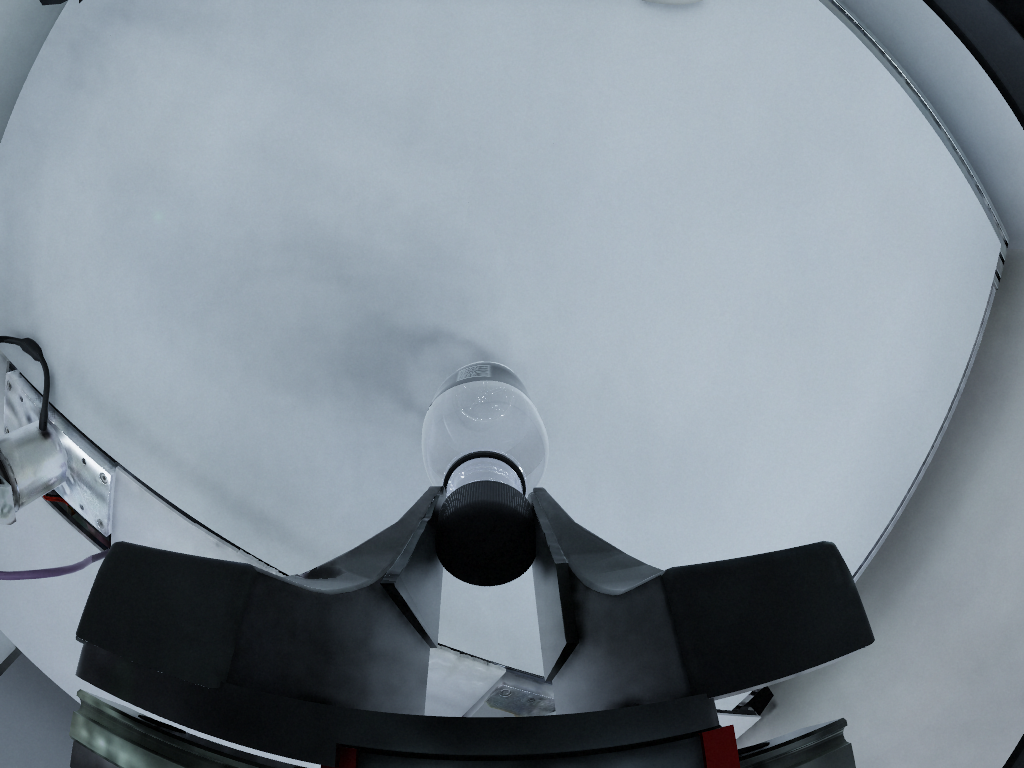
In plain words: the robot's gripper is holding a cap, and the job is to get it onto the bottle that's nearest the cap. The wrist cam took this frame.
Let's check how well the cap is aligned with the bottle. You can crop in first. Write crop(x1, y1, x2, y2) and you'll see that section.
crop(360, 410, 560, 610)
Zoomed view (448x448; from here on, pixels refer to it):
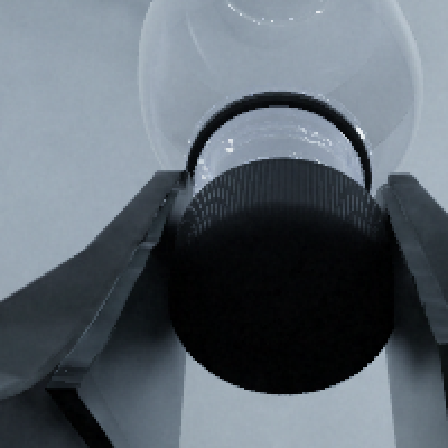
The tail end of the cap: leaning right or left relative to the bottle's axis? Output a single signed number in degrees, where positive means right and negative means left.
-1
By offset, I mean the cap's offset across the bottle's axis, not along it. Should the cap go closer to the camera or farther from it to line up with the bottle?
Farther
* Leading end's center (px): (284, 253)
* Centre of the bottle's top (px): (279, 223)
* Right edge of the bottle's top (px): (361, 221)
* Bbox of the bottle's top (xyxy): [198, 150, 360, 290]
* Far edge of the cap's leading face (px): (285, 340)
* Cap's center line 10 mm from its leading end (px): (283, 292)
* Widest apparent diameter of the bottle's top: 163 px
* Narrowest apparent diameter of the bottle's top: 140 px
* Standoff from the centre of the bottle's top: 14 mm
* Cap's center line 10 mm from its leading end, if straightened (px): (285, 293)
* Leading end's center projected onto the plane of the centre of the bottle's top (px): (283, 204)
